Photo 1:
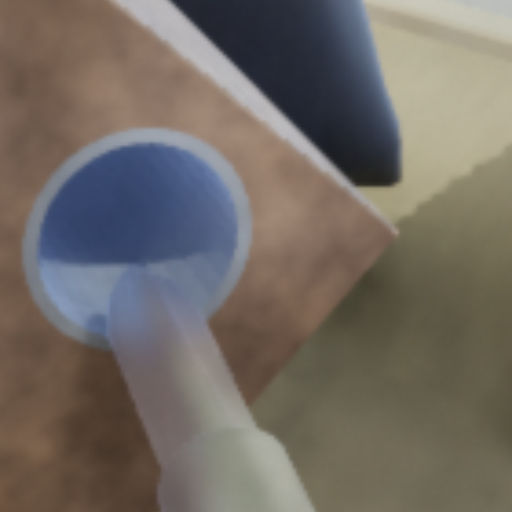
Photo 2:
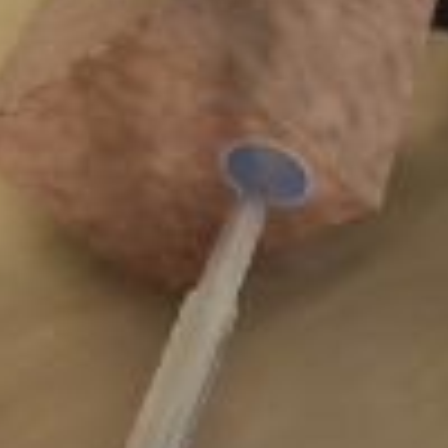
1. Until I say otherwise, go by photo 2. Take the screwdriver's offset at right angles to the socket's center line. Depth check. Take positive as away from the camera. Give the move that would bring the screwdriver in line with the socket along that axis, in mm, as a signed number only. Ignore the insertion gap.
-1.7
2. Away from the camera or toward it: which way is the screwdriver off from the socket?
away
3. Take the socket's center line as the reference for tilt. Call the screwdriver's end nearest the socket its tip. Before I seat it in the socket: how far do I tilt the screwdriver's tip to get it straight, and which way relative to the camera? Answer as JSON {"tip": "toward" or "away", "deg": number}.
{"tip": "away", "deg": 9}
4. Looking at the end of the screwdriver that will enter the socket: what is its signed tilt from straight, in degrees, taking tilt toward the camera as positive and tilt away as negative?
9°
